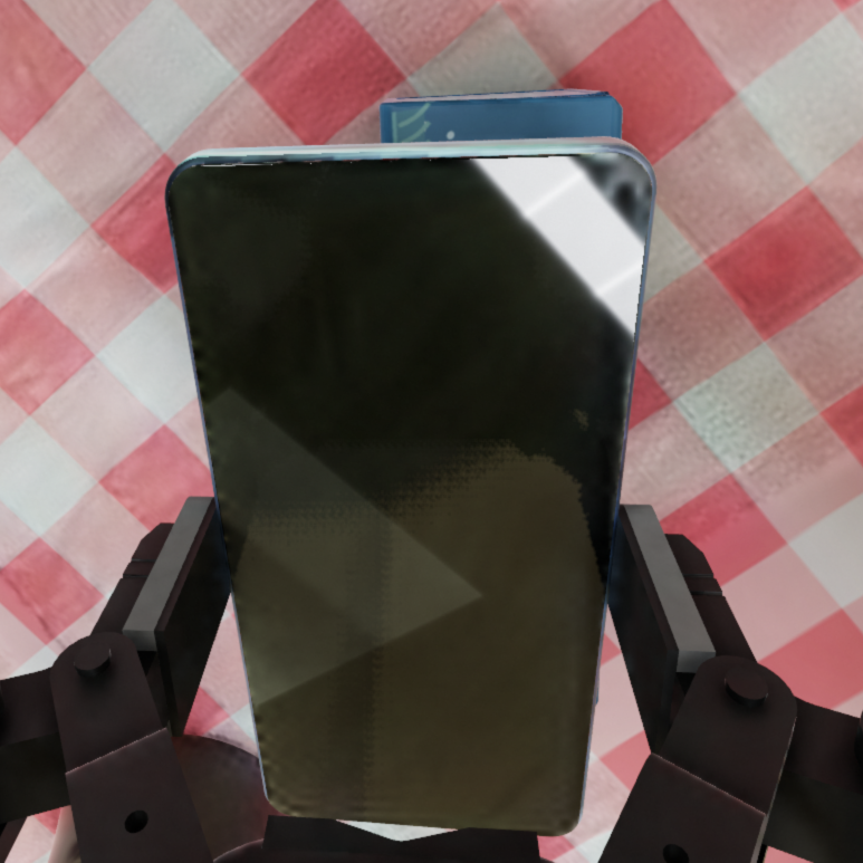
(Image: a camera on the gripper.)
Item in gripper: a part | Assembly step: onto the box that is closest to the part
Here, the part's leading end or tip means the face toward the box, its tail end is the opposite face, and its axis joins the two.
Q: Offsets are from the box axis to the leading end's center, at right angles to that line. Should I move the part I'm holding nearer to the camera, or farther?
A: I should move it nearer.
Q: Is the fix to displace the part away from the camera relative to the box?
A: No
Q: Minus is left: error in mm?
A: -21.3 mm
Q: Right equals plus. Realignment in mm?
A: 21.3 mm
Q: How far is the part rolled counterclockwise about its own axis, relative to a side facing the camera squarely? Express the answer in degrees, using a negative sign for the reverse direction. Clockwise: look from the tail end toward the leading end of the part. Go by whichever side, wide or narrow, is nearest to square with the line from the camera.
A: 2.4
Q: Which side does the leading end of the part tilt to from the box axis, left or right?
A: right
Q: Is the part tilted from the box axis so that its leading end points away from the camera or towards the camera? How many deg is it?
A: towards, 7.6°
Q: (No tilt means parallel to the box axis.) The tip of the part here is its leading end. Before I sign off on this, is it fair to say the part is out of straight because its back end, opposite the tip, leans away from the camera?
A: Yes
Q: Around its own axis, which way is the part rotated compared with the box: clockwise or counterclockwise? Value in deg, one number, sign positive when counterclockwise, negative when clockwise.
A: -0.8
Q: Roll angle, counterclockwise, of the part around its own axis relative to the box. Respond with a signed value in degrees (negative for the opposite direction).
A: -0.8
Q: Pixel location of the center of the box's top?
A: (502, 443)
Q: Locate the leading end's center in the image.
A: (413, 539)
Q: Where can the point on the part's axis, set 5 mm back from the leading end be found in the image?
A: (412, 557)
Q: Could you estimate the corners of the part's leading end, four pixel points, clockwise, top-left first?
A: (169, 147), (651, 132), (581, 807), (265, 789)
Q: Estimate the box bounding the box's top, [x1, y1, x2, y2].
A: [383, 90, 623, 718]
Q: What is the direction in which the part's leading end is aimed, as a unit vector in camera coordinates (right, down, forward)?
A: [0.09, -0.40, 0.91]
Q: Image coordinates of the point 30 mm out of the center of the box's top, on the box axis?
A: (518, 513)
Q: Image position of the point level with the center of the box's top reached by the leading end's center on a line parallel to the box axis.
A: (413, 459)
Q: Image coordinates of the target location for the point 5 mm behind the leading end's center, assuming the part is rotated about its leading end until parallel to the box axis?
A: (413, 554)
